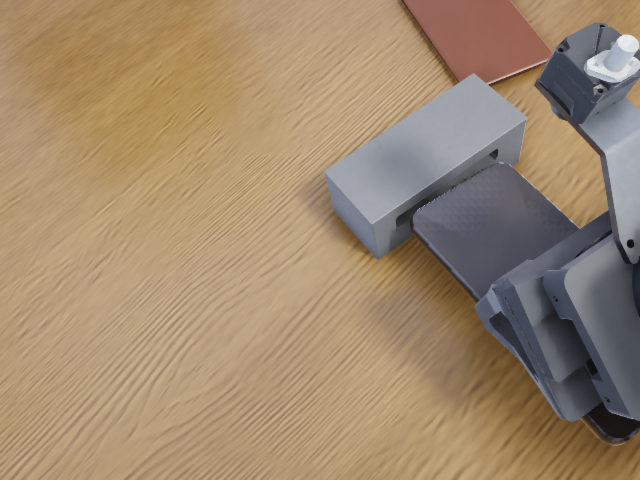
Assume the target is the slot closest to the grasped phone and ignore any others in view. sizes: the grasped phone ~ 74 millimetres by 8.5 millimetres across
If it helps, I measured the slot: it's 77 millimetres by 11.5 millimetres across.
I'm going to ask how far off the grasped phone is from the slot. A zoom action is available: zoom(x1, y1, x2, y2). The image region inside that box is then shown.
zoom(360, 120, 600, 360)
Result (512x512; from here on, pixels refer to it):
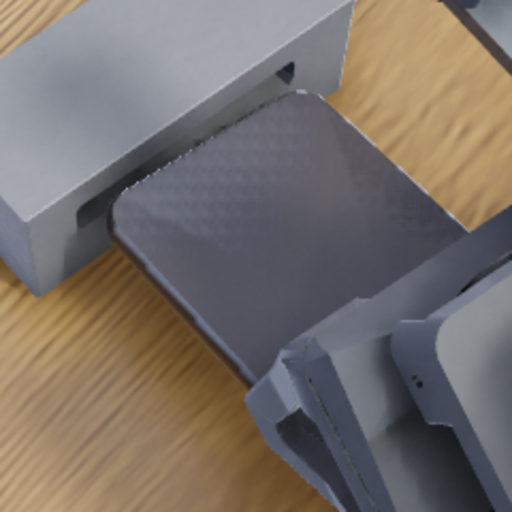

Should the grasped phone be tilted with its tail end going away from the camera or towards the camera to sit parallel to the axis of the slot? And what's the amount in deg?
Towards, 1°

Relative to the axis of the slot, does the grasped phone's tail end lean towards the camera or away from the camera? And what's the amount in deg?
Away, 1°

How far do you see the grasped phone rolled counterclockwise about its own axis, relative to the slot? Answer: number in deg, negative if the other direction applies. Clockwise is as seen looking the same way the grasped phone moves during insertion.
-6

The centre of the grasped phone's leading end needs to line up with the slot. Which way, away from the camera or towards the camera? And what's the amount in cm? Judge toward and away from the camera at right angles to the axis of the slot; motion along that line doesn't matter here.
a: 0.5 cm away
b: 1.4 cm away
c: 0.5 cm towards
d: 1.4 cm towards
a

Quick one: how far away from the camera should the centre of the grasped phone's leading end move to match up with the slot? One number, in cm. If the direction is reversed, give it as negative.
+0.5

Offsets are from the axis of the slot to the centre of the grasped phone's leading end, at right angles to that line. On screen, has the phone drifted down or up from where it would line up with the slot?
Up

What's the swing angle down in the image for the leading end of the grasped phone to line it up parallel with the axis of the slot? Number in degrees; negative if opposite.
+1

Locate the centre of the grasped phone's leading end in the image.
(200, 149)

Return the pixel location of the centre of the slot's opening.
(187, 144)

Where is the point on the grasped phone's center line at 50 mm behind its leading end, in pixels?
(327, 277)

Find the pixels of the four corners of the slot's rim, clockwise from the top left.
(75, 209), (295, 58), (292, 83), (77, 231)

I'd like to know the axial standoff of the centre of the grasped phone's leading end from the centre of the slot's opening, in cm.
0.6 cm

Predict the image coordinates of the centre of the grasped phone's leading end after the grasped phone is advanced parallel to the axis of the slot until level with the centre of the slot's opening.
(185, 135)
